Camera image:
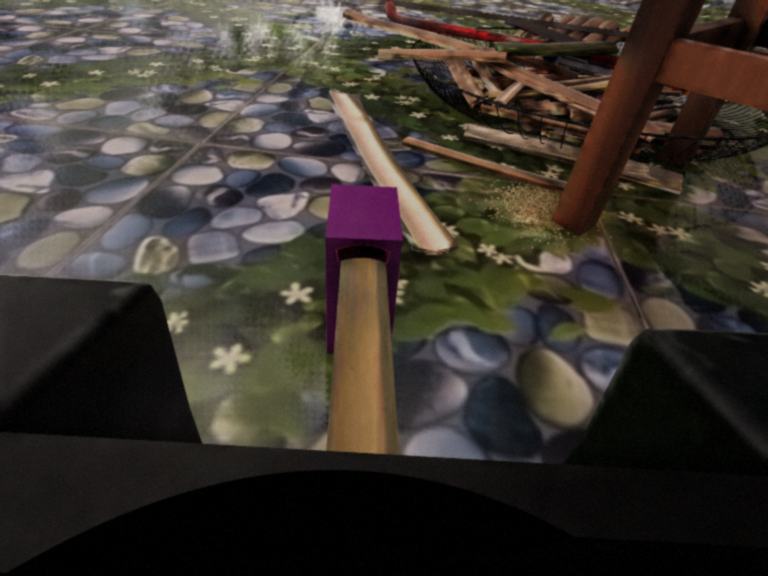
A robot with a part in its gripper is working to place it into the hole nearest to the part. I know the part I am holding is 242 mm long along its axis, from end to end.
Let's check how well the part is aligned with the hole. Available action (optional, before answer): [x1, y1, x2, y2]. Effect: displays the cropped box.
[260, 210, 430, 380]
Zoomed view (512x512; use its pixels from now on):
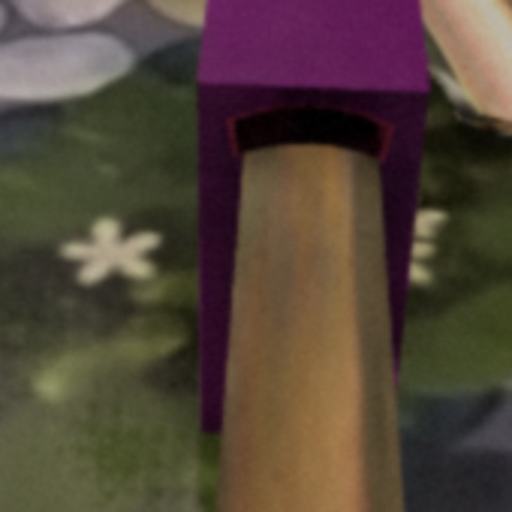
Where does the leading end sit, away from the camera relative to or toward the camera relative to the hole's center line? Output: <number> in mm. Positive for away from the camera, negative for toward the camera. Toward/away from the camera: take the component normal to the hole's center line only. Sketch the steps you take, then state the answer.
Leading end at (311, 161), hole at (310, 131)
Gap along the axis ≈ 4.6 mm
Pushed straight in, it lands at (311, 145)
Its miss has a component of 13.7 px away from the camera
Scale that way ≈ 4.96 px/mm
Offset = 13.7 / 4.96 = 2.8 mm
Answer: 2.8
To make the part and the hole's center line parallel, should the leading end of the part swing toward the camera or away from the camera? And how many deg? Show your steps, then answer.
Leading end at (311, 161)
50 mm back along its center line: (310, 352)
If it were straight, that would be at (310, 376)
The difference has a component of 23.3 px toward the camera
At about 5.32 px/mm, that's 23.3 / 5.32 = 4.4 mm
Its back end leans asin(4.4 / 50) = 5° that way, so its leading end points away from the camera
Answer: toward, 5°
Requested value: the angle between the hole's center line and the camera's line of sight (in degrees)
35°
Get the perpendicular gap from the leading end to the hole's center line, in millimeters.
2.8 mm
